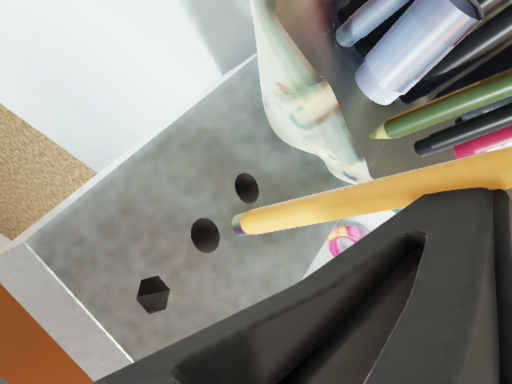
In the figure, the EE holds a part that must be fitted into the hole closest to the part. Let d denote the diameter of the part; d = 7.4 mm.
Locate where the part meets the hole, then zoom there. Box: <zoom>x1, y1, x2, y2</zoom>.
<zoom>160, 120, 340, 300</zoom>
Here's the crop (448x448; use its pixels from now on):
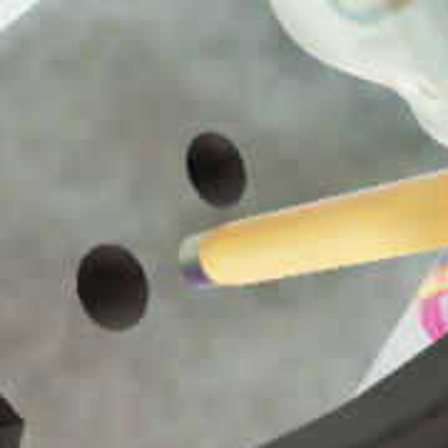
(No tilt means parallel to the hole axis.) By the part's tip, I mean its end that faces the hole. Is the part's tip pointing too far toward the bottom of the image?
No
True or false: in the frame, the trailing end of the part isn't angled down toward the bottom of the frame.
False
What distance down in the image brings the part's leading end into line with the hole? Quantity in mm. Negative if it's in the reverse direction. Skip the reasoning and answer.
-0.1
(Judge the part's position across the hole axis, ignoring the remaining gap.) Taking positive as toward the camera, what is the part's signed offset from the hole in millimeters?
+0.8 mm
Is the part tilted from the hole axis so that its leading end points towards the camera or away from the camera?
Away
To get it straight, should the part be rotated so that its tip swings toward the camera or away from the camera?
Toward the camera
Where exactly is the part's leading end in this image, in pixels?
[193, 262]
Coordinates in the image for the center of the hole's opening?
[113, 287]
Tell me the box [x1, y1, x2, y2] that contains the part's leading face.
[172, 236, 214, 288]
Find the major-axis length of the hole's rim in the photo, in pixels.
90
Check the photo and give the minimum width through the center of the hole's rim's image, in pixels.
70
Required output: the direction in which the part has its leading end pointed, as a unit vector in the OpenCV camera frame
[-0.63, 0.18, 0.76]
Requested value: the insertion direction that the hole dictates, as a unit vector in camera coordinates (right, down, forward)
[-0.67, 0.25, 0.70]
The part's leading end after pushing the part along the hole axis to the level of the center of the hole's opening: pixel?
[109, 289]
